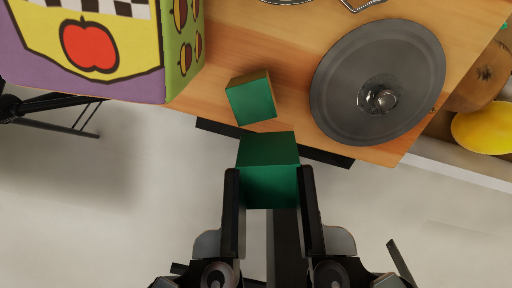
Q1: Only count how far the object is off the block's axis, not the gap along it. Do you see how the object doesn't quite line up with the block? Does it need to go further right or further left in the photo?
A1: It needs to go further left.
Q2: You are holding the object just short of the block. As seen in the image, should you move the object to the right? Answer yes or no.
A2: No
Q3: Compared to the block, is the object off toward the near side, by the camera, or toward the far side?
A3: Toward the far side, 16.8 mm.
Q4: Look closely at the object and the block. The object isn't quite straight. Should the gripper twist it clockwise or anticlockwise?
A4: anticlockwise
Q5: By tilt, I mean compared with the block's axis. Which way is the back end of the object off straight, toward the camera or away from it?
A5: Away from the camera, by 3°.
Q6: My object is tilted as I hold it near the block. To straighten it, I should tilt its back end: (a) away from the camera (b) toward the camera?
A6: b
